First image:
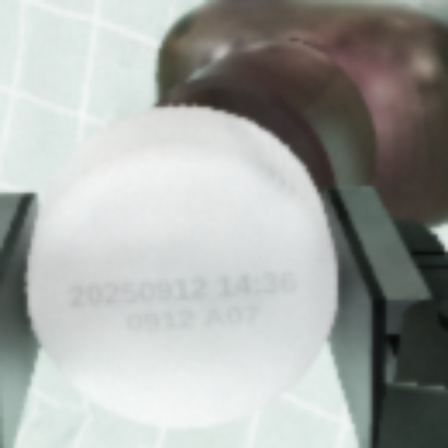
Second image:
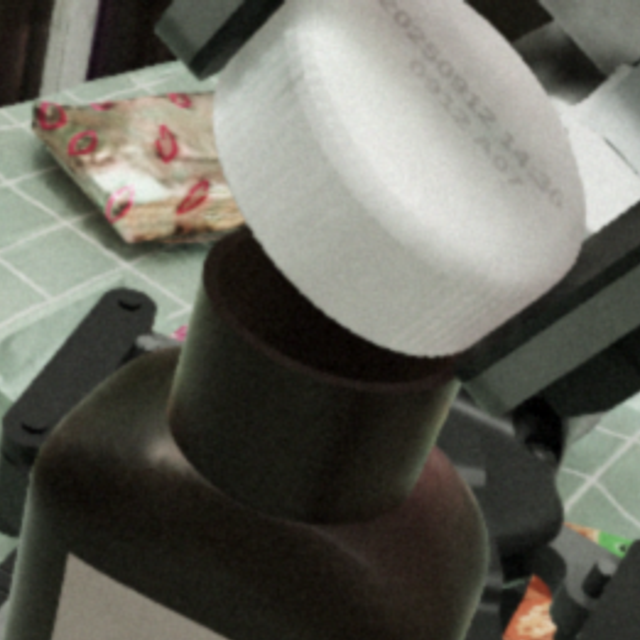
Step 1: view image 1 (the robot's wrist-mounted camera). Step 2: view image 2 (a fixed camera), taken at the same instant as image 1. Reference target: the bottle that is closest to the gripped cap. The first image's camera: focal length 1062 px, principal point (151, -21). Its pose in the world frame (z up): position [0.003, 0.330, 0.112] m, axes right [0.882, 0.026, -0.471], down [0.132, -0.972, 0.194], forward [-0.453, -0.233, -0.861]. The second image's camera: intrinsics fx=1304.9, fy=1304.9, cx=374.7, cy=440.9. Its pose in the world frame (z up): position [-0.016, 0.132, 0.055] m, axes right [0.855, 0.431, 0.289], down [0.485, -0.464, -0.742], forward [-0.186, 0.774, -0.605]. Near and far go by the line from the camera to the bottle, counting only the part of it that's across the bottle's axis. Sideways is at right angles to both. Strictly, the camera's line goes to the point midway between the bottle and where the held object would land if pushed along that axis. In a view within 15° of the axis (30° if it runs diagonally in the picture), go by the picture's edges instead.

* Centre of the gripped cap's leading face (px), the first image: (180, 240)
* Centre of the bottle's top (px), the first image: (230, 183)
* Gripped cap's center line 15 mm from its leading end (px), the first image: (182, 297)
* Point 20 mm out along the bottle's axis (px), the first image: (171, 235)
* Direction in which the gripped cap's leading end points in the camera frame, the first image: [0.02, -0.26, 0.97]
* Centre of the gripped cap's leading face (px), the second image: (365, 195)
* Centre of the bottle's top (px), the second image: (341, 301)
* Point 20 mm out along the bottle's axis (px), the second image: (390, 157)
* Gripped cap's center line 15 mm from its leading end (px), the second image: (455, 117)
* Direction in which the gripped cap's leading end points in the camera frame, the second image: [-0.64, 0.43, 0.64]
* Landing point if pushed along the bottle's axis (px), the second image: (327, 307)
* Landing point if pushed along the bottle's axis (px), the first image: (226, 199)
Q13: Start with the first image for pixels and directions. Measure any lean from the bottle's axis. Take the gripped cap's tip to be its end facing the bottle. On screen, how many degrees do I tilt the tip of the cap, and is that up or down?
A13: 21.3°, down
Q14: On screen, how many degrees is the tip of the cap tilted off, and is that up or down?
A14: 21.3°, up
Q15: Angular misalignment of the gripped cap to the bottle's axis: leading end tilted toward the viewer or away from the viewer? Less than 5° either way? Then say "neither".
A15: Away
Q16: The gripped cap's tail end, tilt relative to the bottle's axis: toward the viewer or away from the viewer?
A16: Toward
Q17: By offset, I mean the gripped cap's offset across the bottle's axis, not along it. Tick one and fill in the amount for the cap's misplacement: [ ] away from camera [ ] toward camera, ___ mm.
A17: Away from camera, 2 mm
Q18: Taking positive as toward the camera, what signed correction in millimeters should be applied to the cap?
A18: +2 mm
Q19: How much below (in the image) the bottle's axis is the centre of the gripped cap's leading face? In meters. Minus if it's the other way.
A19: 0.001
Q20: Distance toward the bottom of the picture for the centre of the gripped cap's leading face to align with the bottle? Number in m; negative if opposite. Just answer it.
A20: -0.001
